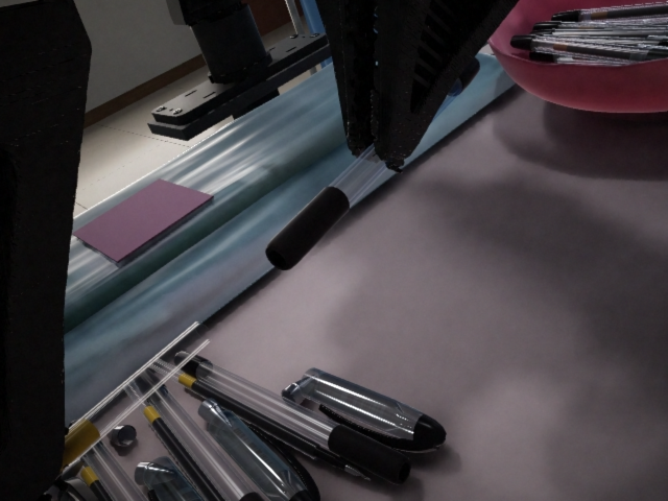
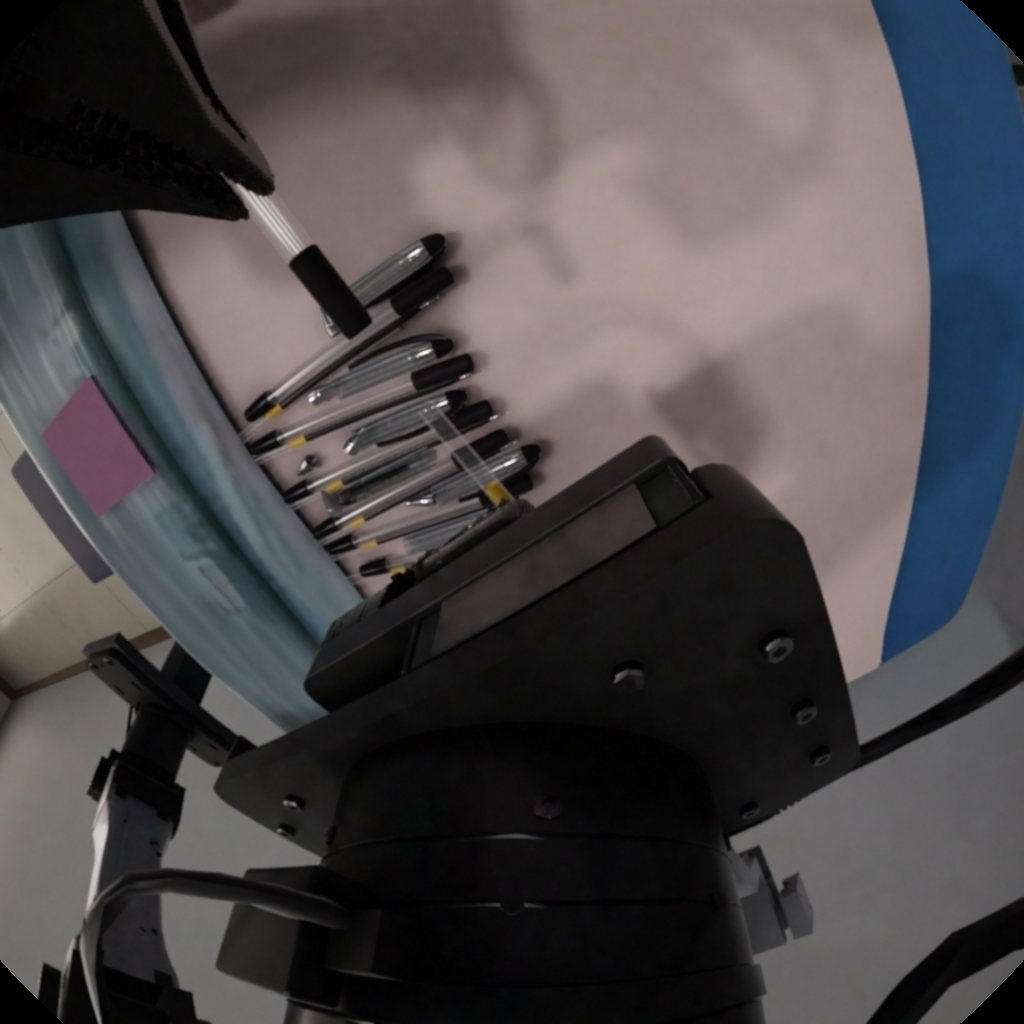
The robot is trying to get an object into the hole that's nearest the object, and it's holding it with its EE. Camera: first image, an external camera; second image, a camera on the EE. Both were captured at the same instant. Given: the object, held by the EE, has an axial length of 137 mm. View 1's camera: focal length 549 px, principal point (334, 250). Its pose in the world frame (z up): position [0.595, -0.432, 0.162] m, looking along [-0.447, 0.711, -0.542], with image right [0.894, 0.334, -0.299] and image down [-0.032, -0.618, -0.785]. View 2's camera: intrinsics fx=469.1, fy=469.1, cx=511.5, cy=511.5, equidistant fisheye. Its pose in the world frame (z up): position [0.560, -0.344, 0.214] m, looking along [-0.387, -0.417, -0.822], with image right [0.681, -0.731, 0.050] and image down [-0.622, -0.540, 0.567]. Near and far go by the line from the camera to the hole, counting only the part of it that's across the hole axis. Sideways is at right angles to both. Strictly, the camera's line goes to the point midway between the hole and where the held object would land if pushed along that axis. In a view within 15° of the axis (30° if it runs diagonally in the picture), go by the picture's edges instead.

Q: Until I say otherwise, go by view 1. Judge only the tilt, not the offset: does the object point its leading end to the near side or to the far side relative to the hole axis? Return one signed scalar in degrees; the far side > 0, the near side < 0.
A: 10
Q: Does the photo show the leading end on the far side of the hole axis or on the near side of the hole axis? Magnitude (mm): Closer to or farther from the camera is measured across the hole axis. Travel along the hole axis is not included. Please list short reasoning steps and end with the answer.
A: View 1: leading end at (203, 331), hole at (277, 258)
View 2: leading end at (425, 407), hole at (361, 331)
Let g be the gap along the axis, d the offset away from view 1's camera, and s the offset to the right in view 1
s ≈ -1.5 mm
In view 1 it looks 23.9 mm out along the axis: 0.87 g + 0.49 d = 23.9
In view 2 it looks 29.0 mm out along the axis: 1.0 g - 0.05 d - 0.04 s = 29.0
Solving: g = 28.8 mm, d = -2.4 mm
Answer: Near side, 2.4 mm
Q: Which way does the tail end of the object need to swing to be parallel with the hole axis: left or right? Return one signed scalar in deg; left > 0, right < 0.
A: -6
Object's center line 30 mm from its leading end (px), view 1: (95, 424)
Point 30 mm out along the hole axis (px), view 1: (202, 342)
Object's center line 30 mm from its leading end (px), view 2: (488, 482)
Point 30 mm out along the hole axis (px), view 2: (425, 408)
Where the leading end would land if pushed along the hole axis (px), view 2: (362, 330)
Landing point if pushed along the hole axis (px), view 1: (276, 250)
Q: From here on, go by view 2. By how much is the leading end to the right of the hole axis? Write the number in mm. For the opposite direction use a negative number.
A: 0.3
